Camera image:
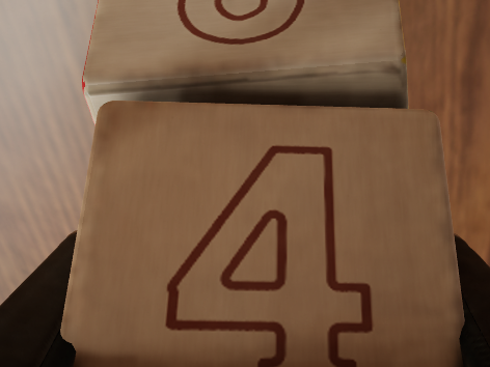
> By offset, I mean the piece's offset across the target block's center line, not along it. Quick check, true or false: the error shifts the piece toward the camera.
True

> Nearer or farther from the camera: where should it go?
farther

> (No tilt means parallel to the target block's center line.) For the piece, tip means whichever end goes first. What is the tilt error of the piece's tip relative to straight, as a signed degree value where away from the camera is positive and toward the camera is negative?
-4°

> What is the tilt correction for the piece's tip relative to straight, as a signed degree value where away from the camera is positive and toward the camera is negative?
+4°

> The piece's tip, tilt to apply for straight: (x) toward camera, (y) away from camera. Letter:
y

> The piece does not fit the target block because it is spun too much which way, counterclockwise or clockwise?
clockwise

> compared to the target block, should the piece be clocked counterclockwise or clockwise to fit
counterclockwise
